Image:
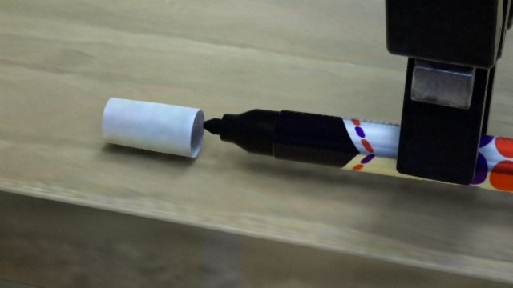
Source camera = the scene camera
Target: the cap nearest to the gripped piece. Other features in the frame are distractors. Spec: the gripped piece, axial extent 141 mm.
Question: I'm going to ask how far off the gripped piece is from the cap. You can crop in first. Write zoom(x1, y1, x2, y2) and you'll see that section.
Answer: zoom(170, 50, 300, 180)
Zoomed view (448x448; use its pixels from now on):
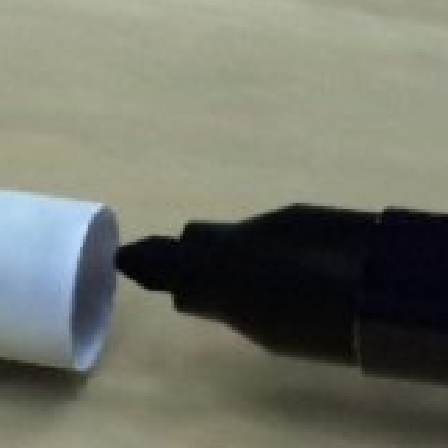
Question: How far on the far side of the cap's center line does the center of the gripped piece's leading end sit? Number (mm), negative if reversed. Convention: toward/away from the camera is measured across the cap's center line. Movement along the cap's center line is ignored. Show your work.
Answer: Leading end at [113, 257], cap at [94, 287]
Gap along the axis ≈ 0.9 mm
Pushed straight in, it lands at [103, 256]
Its miss has a component of 3.5 px farther from the camera
Scale that way ≈ 3.01 px/mm
Offset = 3.5 / 3.01 = 1.2 mm
Answer: 1.2
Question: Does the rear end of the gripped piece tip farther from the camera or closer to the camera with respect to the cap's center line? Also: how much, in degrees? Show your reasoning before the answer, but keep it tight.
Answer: If it were straight, the gripped piece would be seen about 75° from end-on
It's seen about 74° from end-on
Its rear end leans 75 - 74 = 1° closer to the camera, so its leading end points farther from the camera
Answer: closer, 1°
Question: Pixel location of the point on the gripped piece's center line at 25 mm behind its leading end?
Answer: [398, 295]
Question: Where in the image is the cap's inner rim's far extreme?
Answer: [115, 290]
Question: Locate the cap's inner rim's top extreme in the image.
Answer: [107, 206]
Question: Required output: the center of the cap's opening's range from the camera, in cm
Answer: 41.9 cm
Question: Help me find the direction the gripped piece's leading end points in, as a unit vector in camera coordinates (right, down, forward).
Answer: [-0.96, -0.13, 0.23]
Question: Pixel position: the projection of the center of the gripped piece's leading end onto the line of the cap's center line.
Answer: [105, 289]
